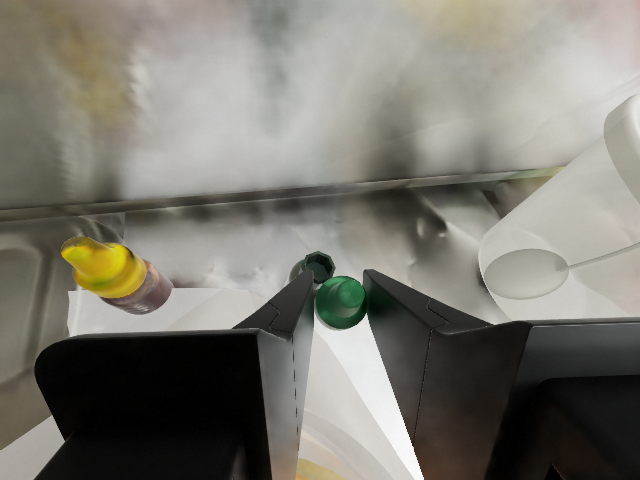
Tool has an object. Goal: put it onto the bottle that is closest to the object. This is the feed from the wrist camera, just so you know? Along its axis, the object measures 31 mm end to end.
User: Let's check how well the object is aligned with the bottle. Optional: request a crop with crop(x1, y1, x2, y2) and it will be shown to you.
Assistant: crop(180, 240, 400, 460)
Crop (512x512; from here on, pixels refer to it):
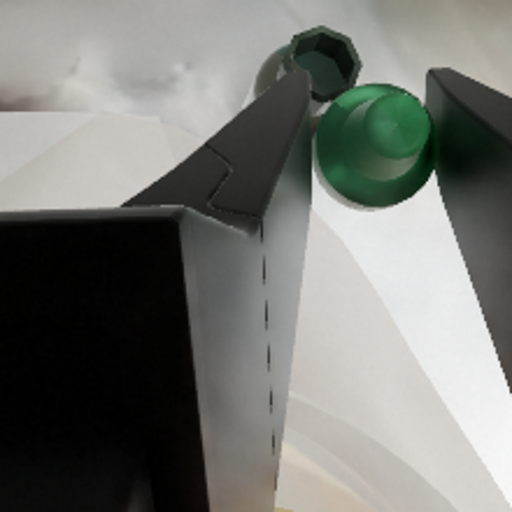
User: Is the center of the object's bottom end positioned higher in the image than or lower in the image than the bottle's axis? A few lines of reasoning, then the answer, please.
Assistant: Leading end at [368, 152], bottle at [321, 63]
Gap along the axis ≈ 5.1 mm
Pushed straight on, it lands at [361, 157]
Its miss has a component of 92.5 px down in the image
Scale that way ≈ 5.15 px/mm
Offset = 92.5 / 5.15 = 18.0 mm
=> lower
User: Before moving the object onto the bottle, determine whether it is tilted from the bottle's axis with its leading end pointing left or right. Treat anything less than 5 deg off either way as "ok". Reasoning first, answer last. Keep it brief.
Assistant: Leading end at [368, 152]
30 mm back along its center line: [386, 121]
If it were straight, that would be at [419, 111]
The difference has a component of 33.4 px left
At about 7.21 px/mm, that's 33.4 / 7.21 = 4.6 mm
Its top leans asin(4.6 / 30) = 9° that way, so its leading end points right
=> right
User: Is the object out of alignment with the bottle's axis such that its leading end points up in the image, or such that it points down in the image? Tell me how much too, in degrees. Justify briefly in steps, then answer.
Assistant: Leading end at [368, 152]
30 mm back along its center line: [386, 121]
If it were straight, that would be at [419, 111]
The difference has a component of 10.5 px down in the image
At about 7.4 px/mm, that's 10.5 / 7.4 = 1.4 mm
Its top leans asin(1.4 / 30) = 3° that way, so its leading end points up in the image
=> 3 deg up
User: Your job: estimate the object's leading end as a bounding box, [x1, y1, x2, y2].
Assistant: [311, 96, 424, 212]
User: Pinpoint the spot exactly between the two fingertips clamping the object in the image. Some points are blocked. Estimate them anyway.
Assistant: [361, 99]
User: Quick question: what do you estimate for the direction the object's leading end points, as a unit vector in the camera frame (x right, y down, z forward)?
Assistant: [-0.02, 0.37, 0.93]
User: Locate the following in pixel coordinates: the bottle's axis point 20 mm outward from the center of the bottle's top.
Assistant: [341, 25]
